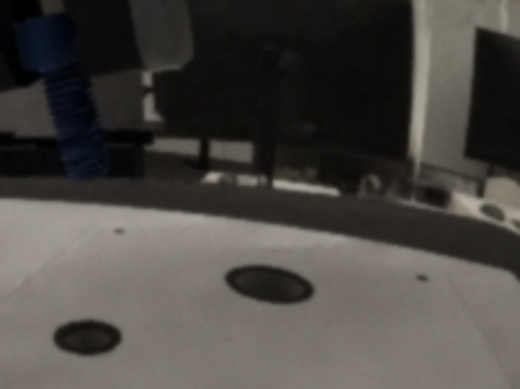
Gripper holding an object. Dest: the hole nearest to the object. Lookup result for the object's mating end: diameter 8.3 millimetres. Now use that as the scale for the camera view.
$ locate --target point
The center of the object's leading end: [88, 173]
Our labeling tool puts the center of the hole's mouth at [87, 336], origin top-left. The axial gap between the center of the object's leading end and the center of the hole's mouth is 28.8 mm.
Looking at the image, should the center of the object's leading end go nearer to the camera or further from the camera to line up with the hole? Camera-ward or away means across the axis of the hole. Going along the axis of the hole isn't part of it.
nearer
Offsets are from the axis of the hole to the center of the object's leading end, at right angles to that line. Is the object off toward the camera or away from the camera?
away from the camera
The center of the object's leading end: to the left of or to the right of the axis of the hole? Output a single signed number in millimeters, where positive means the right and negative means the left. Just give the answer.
1
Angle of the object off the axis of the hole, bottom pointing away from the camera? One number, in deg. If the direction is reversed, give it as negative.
5.6
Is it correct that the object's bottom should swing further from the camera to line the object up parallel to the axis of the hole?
no
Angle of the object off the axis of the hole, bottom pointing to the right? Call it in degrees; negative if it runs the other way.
10.1
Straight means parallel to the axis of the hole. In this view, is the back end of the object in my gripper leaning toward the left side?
Yes
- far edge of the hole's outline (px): [87, 325]
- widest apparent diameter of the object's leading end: 46 px
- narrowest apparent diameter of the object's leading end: 13 px
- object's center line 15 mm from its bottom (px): [70, 92]
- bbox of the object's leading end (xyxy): [66, 166, 111, 182]
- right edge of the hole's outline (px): [111, 336]
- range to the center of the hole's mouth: 9.3 cm
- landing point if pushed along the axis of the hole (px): [92, 317]
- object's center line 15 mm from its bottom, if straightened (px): [85, 89]
